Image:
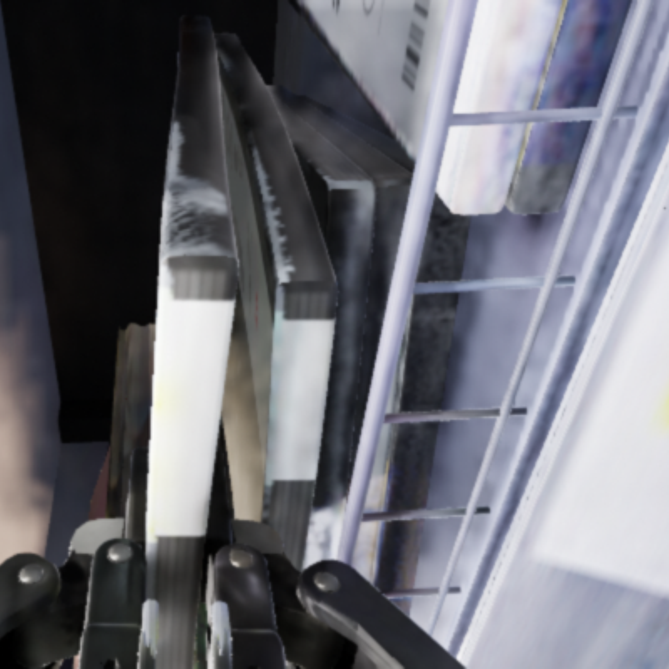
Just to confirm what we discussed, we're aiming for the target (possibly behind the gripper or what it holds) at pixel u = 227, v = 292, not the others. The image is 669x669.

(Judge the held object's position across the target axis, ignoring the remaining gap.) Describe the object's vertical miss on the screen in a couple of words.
Too far down

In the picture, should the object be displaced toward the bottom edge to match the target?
No

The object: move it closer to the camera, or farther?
Farther

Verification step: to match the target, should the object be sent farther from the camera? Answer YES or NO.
YES

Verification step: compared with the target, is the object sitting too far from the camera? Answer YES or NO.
NO

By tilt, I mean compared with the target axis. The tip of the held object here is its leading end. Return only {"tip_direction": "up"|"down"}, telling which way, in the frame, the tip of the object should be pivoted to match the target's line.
{"tip_direction": "up"}

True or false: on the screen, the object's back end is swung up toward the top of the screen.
True

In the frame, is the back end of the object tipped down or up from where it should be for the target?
up
